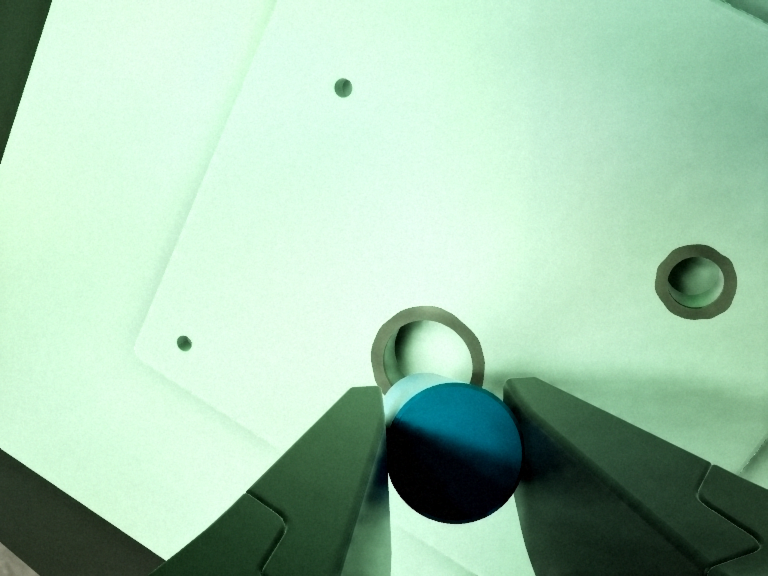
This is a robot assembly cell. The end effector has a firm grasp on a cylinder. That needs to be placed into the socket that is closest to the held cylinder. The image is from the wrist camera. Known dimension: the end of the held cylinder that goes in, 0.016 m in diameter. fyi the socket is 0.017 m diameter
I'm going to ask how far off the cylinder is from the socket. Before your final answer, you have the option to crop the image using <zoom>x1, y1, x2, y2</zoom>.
<zoom>190, 166, 600, 576</zoom>
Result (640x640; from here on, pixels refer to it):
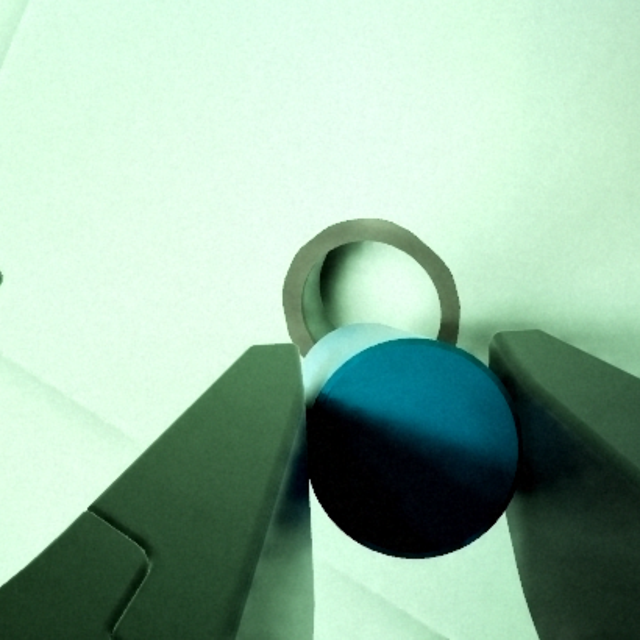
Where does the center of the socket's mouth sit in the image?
(369, 310)
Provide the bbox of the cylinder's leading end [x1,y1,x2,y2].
[295, 323, 438, 467]
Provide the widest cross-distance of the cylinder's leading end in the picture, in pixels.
146 px
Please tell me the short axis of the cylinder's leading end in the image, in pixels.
143 px
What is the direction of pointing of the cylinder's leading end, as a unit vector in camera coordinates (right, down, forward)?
[-0.02, 0.08, 1.00]
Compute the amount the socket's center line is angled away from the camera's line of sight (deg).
23.4°
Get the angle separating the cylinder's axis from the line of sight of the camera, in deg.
5.8°
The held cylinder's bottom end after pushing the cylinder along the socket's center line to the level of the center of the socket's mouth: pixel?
(392, 356)
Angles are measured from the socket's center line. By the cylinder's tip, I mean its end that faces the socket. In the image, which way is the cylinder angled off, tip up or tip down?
Tip down
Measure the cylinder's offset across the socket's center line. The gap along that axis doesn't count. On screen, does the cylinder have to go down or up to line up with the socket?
Up
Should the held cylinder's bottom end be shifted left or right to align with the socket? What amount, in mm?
Left, 2.8 mm
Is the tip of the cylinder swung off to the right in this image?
No.
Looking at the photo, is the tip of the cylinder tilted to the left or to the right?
To the left.
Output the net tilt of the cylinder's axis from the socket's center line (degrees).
25.7°
